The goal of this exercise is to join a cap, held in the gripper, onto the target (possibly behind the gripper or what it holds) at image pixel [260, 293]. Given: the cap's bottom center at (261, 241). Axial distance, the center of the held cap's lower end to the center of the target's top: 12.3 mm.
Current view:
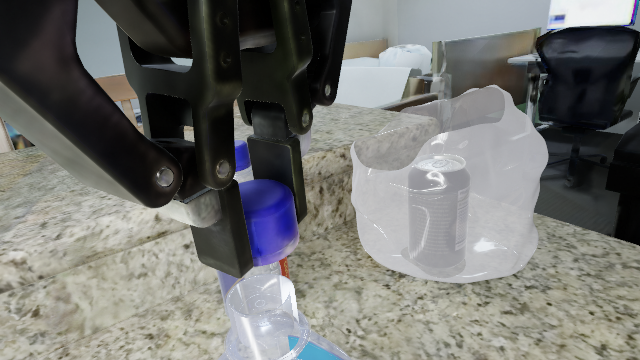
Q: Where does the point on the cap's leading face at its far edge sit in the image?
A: (257, 220)
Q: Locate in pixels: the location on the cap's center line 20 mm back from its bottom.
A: (253, 198)
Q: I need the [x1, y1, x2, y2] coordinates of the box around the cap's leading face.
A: [222, 219, 299, 267]
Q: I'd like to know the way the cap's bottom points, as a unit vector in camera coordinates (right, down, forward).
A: [0.08, 0.88, 0.47]
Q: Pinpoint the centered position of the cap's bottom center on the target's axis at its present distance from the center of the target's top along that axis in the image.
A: (255, 265)
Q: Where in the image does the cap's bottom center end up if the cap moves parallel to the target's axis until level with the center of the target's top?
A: (265, 266)
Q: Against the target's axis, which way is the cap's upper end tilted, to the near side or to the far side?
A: near side
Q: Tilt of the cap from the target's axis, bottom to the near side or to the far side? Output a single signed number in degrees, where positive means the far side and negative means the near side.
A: 6.4
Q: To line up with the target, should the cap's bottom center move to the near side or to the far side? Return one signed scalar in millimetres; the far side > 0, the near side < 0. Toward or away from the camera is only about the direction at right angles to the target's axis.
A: -17
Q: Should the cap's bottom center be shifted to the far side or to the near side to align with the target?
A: near side
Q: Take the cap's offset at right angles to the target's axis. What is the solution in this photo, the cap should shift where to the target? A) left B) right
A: A
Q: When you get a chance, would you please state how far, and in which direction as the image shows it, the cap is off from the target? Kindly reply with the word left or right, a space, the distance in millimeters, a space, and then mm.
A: right 4 mm
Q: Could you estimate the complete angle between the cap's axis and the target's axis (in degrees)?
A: 6.5°
